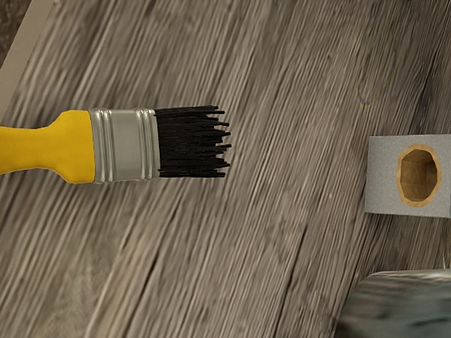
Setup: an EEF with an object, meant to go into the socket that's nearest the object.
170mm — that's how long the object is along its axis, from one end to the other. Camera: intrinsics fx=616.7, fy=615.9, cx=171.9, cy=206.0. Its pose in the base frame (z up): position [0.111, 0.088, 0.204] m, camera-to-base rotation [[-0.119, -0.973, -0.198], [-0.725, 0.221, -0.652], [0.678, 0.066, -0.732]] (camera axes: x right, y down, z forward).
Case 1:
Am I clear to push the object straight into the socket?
No. Swing the object's back end 10° toward the top of the picture and 10° toward the viewer, pivoting on its leading end. Then slide it straight in.
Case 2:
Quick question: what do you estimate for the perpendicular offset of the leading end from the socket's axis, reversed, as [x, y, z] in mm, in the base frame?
[-0.5, 0.1, 0.2]
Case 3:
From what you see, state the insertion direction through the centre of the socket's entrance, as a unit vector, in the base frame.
[-0.26, -0.96, 0.00]
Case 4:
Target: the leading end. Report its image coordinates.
(220, 141)
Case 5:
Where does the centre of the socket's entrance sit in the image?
(418, 175)
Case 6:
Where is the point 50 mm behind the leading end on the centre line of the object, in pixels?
(106, 145)
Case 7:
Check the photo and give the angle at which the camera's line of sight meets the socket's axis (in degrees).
26°
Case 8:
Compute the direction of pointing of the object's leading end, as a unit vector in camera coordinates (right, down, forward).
[0.85, -0.09, 0.51]
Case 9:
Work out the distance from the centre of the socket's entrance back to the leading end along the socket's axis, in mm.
172.9 mm
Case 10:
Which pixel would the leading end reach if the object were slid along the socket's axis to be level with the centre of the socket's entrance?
(418, 174)
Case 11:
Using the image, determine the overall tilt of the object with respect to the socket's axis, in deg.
14°
